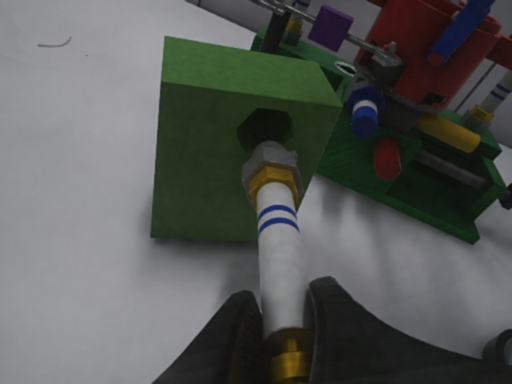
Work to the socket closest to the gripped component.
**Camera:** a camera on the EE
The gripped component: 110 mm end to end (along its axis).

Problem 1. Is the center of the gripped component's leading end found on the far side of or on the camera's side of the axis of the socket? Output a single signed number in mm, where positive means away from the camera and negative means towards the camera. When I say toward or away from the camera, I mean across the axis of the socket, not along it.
6.4

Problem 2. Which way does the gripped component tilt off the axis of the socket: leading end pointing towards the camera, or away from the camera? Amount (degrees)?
12° away

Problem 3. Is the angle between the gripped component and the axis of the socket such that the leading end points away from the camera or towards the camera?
Away

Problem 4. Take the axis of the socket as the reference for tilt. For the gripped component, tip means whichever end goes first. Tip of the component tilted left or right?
Right

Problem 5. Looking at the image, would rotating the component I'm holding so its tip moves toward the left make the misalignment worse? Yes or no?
No
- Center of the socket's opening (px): (265, 132)
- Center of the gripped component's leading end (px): (269, 154)
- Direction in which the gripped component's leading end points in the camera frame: [-0.02, -0.54, 0.84]
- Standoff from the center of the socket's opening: 8.3 mm
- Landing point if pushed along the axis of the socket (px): (266, 143)
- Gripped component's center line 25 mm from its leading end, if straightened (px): (279, 192)
